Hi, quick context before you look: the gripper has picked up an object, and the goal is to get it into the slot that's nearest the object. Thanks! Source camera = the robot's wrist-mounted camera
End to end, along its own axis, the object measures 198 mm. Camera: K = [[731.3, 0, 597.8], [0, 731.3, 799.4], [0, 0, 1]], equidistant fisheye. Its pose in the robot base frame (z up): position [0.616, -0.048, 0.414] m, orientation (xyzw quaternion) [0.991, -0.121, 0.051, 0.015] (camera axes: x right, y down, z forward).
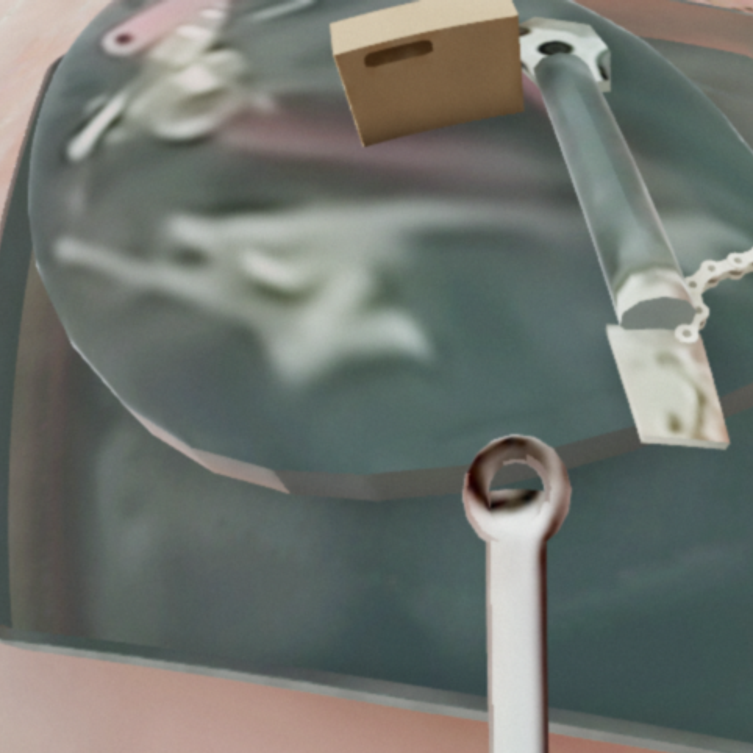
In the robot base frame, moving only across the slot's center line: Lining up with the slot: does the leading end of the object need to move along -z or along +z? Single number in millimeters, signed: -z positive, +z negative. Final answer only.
14
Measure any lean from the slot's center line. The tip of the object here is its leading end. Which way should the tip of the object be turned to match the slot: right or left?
Left
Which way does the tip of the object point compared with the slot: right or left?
Right
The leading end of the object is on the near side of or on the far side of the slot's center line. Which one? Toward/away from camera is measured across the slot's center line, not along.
Near side
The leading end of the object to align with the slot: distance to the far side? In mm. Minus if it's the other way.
13
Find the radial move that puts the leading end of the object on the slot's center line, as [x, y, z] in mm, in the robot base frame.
[-6.4, 0.0, -13.9]
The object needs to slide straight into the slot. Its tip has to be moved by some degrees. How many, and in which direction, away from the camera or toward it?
11.2 degrees, away from the camera.
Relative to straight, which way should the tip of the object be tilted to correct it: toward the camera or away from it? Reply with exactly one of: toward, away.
away
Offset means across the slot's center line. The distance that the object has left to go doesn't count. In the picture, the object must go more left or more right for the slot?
More left
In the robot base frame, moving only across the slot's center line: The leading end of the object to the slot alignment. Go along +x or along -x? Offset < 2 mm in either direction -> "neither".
-x
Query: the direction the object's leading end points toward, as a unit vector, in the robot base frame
[0.21, 0.95, 0.21]
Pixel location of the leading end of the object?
[515, 433]
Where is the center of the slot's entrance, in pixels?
[398, 53]
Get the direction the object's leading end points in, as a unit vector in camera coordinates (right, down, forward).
[0.00, -0.97, -0.23]
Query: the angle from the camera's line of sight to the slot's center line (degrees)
31.9 deg
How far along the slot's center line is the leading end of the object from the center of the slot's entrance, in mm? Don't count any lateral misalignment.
202 mm
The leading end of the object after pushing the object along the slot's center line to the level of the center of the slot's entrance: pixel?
[412, 24]
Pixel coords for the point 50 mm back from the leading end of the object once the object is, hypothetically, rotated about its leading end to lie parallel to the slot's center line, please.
[563, 624]
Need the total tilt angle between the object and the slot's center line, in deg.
17.4 deg
